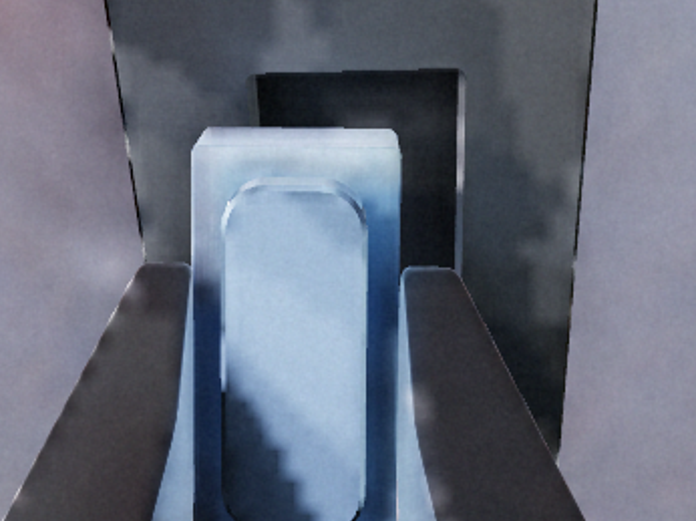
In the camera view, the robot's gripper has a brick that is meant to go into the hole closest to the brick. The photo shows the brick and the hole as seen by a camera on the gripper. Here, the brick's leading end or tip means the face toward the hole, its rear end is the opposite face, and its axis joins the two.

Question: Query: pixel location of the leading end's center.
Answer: (298, 314)
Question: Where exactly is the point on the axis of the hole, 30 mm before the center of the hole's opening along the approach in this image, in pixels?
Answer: (360, 492)
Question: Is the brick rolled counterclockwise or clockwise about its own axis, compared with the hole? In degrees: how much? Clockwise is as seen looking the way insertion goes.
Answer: clockwise, 2 degrees
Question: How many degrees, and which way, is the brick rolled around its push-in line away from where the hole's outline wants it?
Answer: 2° clockwise.
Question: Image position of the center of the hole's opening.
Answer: (359, 226)
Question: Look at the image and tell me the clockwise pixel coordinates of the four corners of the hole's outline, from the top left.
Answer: (245, 73), (465, 68), (459, 359), (270, 359)
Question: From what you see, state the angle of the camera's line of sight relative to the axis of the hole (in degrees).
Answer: 40 degrees
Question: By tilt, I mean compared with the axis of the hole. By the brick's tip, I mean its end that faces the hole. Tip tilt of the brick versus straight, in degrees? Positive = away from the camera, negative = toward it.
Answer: +29°
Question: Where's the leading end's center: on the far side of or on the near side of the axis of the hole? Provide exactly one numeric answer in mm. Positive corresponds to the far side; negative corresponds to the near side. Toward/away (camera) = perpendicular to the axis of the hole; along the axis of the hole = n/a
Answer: 0
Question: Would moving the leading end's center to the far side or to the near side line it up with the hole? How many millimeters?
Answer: 0 mm
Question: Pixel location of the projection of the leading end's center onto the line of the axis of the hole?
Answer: (360, 318)
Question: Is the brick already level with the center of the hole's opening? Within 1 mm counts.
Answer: no
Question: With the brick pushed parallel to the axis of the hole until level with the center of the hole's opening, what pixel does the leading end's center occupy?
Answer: (302, 222)
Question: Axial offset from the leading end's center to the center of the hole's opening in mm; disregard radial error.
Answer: 12 mm
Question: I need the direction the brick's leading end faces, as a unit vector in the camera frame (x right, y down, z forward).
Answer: [0.11, -0.11, 0.99]
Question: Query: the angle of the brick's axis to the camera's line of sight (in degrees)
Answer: 15 degrees
